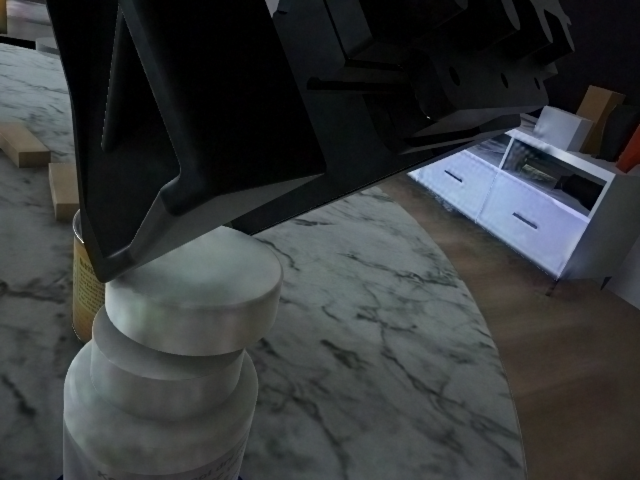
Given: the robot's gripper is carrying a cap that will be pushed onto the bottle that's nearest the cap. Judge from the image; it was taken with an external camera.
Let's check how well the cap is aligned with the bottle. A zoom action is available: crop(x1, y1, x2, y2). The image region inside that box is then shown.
crop(10, 170, 320, 480)
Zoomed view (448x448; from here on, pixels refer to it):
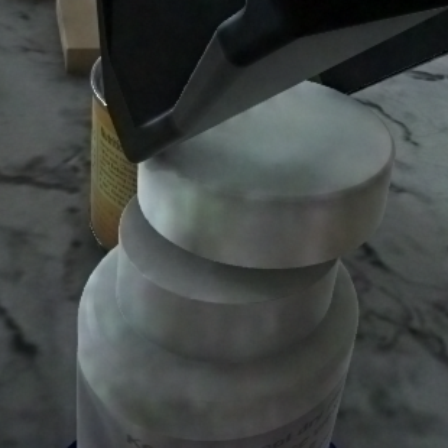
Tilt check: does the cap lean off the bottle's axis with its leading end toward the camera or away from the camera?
Toward
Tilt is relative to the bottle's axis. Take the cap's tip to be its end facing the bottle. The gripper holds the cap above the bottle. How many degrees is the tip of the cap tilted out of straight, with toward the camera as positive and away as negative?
+2°
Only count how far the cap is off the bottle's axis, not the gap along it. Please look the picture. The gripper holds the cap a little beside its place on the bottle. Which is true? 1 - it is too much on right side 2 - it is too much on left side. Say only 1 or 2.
1
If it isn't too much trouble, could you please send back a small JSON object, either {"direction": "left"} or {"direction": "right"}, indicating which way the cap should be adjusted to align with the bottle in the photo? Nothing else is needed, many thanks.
{"direction": "left"}
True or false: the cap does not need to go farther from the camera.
True
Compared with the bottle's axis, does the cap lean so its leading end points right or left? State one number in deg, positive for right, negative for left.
0
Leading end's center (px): (266, 191)
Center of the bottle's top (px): (237, 223)
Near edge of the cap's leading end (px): (257, 272)
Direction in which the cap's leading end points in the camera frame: [-0.23, 0.88, 0.42]
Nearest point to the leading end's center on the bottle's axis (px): (239, 212)
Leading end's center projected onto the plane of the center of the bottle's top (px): (265, 203)
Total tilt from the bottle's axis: 2 degrees
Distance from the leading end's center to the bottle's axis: 8.5 mm
